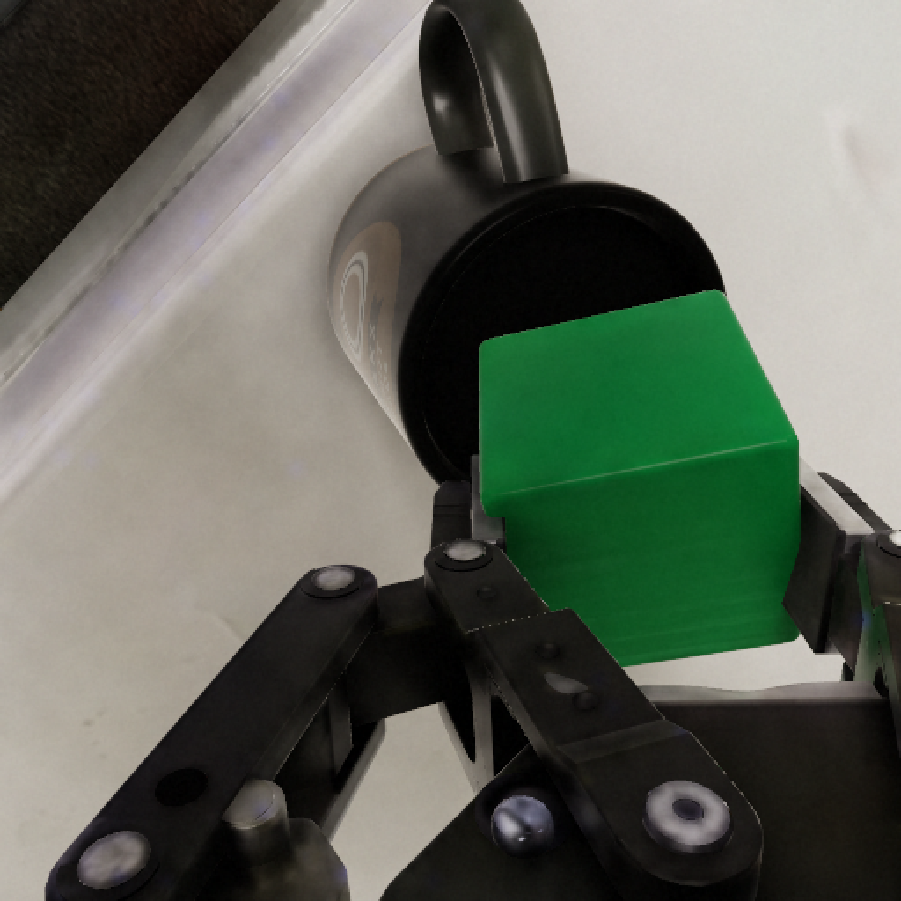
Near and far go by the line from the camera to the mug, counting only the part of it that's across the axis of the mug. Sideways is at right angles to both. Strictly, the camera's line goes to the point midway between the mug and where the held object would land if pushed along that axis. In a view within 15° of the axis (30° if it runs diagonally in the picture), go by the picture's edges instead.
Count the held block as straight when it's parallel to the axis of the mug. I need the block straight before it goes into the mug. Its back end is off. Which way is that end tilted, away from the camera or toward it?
Toward the camera.
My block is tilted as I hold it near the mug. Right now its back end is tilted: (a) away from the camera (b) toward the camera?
b
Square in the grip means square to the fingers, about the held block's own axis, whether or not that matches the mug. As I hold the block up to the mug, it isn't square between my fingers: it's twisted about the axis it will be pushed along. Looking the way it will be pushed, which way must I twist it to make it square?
Clockwise
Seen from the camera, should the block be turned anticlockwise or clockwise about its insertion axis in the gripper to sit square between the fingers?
Clockwise
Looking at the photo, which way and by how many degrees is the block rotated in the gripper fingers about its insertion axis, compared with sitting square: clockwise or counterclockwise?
counterclockwise, 12°
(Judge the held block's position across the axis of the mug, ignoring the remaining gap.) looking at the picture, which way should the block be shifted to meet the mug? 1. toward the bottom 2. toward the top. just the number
2
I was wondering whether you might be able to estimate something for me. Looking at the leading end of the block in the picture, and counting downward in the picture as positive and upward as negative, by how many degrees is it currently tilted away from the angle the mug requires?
-21°
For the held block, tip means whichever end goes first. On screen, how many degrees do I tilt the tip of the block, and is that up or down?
21°, down
